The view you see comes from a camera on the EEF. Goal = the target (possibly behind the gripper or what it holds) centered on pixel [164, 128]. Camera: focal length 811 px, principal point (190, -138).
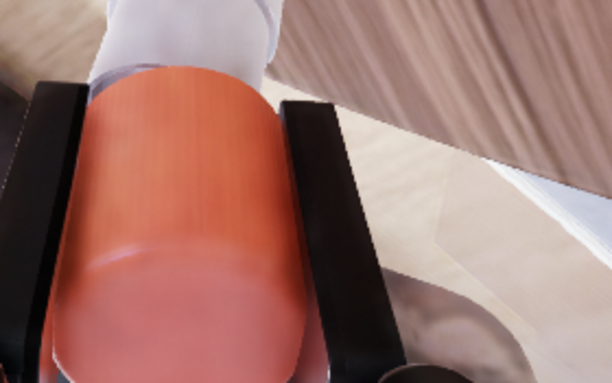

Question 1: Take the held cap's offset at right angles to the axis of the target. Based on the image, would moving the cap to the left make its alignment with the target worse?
No

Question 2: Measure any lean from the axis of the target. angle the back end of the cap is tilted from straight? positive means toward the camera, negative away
+9°

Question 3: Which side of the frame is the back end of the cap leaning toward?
Right

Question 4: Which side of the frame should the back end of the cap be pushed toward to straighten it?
Left

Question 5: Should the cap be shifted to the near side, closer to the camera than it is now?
No

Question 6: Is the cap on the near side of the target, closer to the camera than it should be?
Yes
